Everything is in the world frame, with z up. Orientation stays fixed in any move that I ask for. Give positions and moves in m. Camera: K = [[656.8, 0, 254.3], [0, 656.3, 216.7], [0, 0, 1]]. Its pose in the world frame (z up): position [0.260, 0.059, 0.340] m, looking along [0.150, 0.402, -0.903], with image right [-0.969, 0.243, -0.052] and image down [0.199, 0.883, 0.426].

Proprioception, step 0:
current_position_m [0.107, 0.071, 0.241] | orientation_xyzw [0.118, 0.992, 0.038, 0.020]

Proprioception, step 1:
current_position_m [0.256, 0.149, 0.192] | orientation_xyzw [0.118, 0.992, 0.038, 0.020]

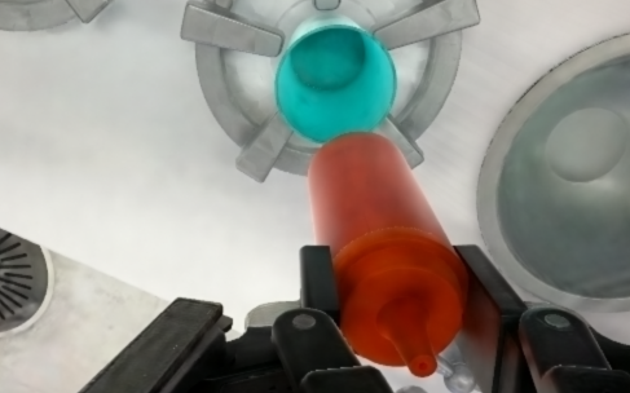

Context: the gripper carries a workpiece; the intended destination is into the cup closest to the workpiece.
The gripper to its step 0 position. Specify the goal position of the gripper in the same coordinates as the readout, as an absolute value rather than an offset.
[0.107, 0.071, 0.241]

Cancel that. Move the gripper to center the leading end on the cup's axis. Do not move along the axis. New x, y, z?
[0.257, 0.127, 0.192]
